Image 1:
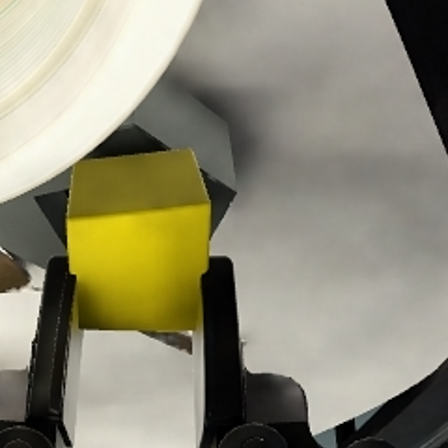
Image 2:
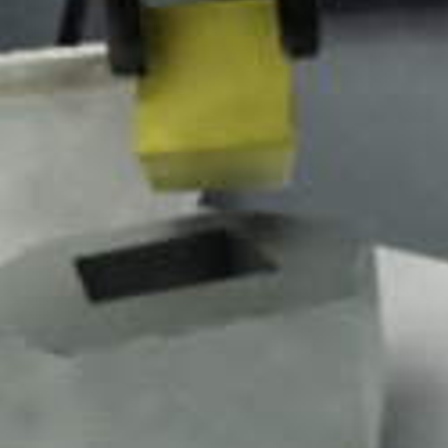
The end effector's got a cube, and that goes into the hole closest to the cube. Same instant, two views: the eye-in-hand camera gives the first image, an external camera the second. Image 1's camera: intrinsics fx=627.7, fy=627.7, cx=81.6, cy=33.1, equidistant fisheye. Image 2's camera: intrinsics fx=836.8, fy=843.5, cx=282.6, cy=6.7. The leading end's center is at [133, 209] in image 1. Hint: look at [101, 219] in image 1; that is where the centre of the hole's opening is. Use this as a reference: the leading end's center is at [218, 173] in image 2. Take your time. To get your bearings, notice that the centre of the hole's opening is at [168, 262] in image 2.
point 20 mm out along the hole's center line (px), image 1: [97, 281]
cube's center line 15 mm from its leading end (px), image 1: [136, 241]
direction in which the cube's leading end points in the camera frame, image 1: [0.04, -0.20, 0.98]
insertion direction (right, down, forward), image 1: [0.07, -0.59, 0.81]
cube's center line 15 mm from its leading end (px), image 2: [216, 96]
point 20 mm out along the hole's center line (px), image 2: [157, 140]
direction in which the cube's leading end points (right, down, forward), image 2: [0.06, 0.90, -0.43]
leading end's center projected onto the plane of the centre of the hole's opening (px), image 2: [223, 229]
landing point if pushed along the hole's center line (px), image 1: [134, 176]
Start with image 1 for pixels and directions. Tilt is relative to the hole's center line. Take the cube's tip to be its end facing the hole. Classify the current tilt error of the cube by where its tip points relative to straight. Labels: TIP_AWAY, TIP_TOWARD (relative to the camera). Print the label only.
TIP_AWAY
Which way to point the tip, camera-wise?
Toward the camera.
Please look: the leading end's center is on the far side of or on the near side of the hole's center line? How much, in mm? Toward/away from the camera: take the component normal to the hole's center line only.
18 mm to the near side
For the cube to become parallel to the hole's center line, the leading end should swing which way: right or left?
right
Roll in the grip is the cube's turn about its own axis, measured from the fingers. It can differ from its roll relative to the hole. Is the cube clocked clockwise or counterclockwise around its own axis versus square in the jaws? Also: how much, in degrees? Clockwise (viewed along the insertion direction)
1° counterclockwise
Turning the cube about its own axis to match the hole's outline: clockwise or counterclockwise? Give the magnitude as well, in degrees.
16° counterclockwise
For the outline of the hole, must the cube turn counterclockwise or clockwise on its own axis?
counterclockwise
